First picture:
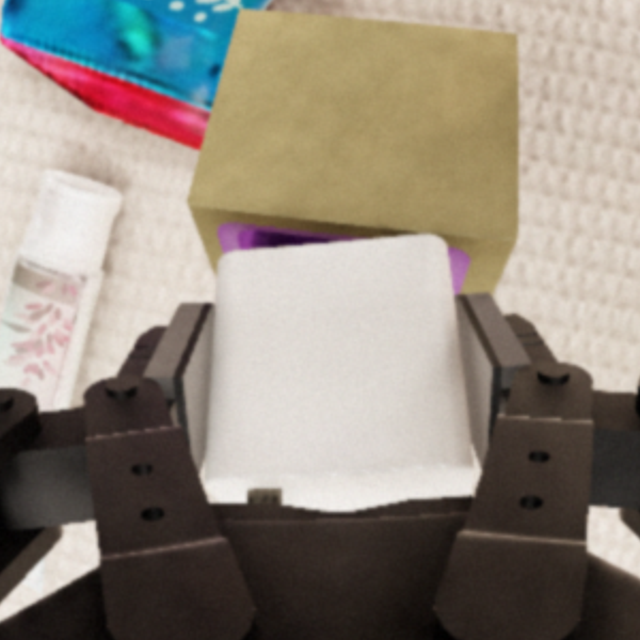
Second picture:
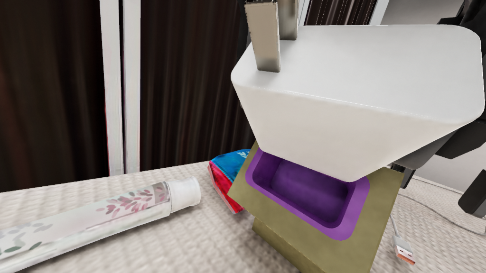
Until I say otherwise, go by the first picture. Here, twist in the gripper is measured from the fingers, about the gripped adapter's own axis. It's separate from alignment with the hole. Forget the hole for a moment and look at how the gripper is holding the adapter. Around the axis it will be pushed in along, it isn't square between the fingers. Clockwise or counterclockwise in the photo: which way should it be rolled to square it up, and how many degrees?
clockwise, 6 degrees
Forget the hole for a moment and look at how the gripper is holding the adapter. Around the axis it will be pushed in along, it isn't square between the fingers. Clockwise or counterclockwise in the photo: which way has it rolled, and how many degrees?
counterclockwise, 6 degrees
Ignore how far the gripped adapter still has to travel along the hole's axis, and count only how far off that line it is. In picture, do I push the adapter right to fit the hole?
Yes
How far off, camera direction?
18.7 mm too close to the camera.
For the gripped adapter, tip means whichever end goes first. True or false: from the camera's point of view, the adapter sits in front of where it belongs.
True
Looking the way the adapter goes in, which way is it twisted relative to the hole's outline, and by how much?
Counterclockwise, 6°
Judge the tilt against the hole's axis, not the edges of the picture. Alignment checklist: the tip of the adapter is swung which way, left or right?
left
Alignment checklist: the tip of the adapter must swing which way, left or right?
right
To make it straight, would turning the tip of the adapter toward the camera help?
Yes
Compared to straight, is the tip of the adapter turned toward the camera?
No
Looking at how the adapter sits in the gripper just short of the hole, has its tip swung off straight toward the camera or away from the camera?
Its tip has swung 9° away from the camera.
